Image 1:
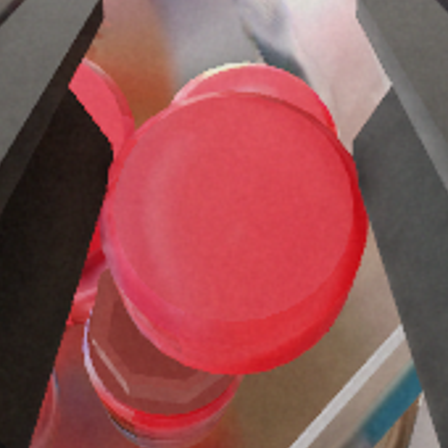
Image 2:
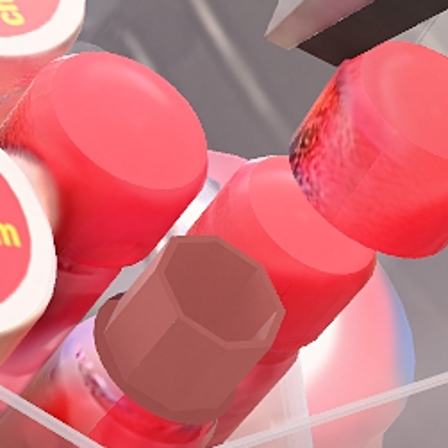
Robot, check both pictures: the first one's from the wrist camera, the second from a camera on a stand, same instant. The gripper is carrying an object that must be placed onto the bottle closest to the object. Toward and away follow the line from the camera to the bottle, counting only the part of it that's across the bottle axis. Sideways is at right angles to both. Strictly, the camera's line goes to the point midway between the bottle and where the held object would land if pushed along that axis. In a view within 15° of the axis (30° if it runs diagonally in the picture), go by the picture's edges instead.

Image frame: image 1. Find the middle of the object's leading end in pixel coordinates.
[234, 258]
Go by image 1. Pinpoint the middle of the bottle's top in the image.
[168, 314]
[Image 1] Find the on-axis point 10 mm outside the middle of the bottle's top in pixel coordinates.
[168, 300]
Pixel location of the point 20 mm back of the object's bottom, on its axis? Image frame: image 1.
[233, 203]
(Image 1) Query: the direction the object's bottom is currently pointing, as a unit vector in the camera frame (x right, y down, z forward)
[-0.03, 0.27, 0.96]
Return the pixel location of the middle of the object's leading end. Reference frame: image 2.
[371, 188]
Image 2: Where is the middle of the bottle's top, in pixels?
[221, 291]
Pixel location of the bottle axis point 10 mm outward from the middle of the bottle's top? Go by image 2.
[253, 253]
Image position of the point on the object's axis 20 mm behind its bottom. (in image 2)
[436, 98]
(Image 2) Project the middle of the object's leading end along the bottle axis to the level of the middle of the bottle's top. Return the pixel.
[264, 311]
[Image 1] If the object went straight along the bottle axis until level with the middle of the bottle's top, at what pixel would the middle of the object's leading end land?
[221, 310]
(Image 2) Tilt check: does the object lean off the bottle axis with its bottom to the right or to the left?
Right
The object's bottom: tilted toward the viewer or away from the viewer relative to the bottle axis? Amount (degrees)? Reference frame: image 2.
Toward, 1°
